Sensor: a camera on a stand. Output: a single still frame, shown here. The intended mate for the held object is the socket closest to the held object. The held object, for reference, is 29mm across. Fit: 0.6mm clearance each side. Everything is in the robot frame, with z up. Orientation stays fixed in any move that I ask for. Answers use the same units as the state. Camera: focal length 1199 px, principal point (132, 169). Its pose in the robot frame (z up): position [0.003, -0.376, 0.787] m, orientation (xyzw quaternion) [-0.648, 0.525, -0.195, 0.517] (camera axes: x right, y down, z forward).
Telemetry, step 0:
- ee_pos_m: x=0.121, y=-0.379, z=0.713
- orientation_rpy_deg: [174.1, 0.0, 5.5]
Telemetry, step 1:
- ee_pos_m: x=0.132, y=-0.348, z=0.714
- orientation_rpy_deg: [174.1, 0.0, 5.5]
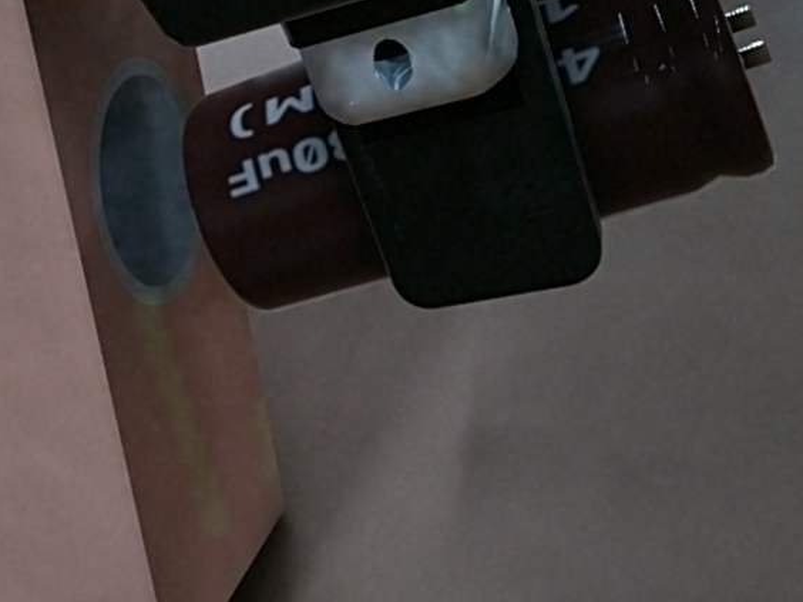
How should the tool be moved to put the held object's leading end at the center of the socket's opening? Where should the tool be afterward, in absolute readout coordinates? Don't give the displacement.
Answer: x=0.142, y=-0.332, z=0.714
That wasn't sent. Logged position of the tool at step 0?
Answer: x=0.121, y=-0.379, z=0.713
